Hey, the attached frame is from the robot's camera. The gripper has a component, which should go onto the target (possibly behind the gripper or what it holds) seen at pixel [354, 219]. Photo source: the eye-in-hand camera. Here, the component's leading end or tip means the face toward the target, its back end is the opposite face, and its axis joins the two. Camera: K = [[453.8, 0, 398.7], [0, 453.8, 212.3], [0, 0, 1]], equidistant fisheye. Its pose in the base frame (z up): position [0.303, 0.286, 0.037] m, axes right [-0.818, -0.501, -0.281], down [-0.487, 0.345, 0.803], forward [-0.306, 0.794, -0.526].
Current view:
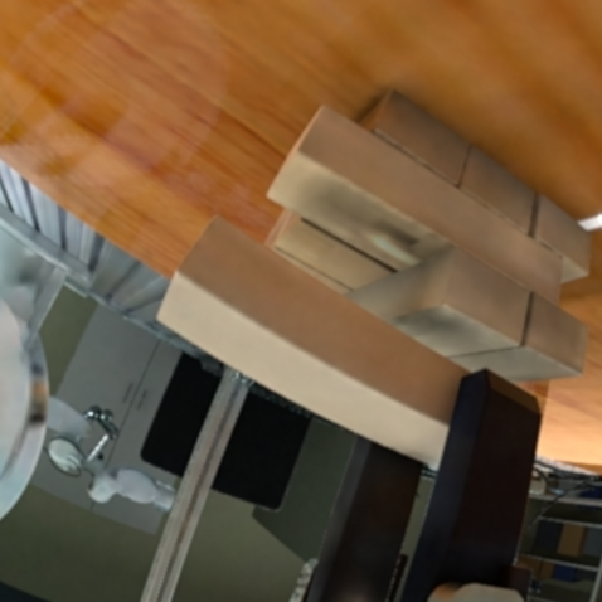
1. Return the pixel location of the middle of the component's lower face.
(353, 339)
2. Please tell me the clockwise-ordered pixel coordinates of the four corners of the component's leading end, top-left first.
(217, 211), (516, 395), (448, 417), (188, 267)
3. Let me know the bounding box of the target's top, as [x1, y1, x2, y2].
[263, 149, 455, 272]
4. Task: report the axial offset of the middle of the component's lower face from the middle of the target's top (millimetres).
24.9
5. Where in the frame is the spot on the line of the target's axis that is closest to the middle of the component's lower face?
(314, 318)
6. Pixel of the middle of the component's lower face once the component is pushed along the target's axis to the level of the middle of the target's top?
(387, 241)
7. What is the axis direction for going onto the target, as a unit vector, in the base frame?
[0.00, 0.00, -1.00]
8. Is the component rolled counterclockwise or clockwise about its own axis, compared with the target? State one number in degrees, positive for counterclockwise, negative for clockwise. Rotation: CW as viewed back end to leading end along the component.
-1
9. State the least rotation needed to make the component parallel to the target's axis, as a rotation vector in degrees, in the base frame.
[-14, -5, 0]
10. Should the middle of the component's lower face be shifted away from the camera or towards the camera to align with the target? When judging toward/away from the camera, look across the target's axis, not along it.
towards
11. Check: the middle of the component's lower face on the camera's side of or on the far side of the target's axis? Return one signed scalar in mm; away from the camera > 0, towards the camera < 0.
4.2
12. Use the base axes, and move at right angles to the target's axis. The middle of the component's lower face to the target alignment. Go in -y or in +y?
-y
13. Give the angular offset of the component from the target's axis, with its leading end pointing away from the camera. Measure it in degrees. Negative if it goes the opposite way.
15
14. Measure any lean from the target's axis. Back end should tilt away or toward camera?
away
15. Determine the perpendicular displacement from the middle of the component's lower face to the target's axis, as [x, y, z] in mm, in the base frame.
[9.9, -1.1, 0.0]
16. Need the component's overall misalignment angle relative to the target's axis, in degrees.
15
